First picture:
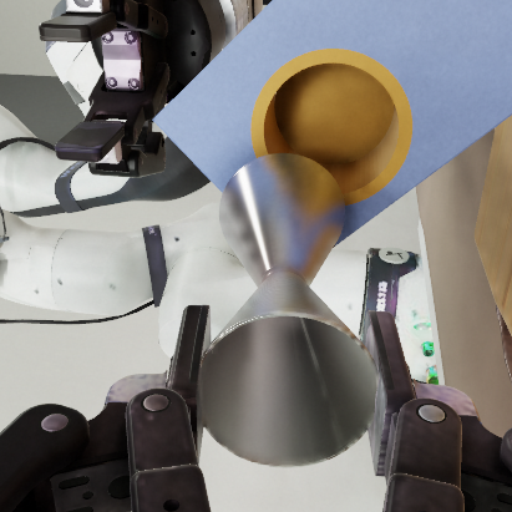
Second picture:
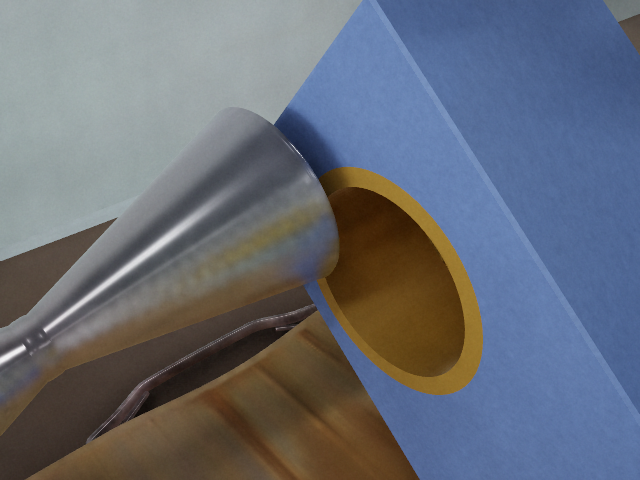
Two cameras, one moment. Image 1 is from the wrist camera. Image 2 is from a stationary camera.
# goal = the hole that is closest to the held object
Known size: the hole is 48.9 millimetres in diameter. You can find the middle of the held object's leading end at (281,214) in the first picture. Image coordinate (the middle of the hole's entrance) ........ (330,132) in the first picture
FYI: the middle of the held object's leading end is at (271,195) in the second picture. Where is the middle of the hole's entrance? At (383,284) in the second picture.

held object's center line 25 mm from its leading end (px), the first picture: (282,239)
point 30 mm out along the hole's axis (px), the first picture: (326,158)
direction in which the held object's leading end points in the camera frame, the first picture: [0.04, -0.44, 0.90]
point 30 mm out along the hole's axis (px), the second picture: (281,347)
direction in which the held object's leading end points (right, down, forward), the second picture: [0.72, -0.52, 0.46]
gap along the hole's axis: 7.5 mm
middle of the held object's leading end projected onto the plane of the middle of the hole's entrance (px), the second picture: (295,184)
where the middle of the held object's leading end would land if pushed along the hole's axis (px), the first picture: (283,206)
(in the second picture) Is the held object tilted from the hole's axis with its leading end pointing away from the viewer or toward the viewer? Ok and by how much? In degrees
2° toward
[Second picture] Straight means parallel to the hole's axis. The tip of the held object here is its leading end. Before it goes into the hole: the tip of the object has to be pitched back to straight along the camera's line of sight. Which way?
Away from the lens
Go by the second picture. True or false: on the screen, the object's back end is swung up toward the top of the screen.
False
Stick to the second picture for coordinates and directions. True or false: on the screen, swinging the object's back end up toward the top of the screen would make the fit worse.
False
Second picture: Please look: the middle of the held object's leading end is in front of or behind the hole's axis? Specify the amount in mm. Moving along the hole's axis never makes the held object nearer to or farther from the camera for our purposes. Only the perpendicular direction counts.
13.8 mm behind
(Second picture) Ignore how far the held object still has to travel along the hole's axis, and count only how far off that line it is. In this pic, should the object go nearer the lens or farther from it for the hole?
Nearer
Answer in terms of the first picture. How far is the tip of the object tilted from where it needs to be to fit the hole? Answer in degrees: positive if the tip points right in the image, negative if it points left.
-6°
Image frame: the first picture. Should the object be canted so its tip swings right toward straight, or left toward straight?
Right
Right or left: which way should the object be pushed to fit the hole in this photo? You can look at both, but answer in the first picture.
It should be pushed to the right.
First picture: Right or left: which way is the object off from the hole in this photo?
It's off to the left.
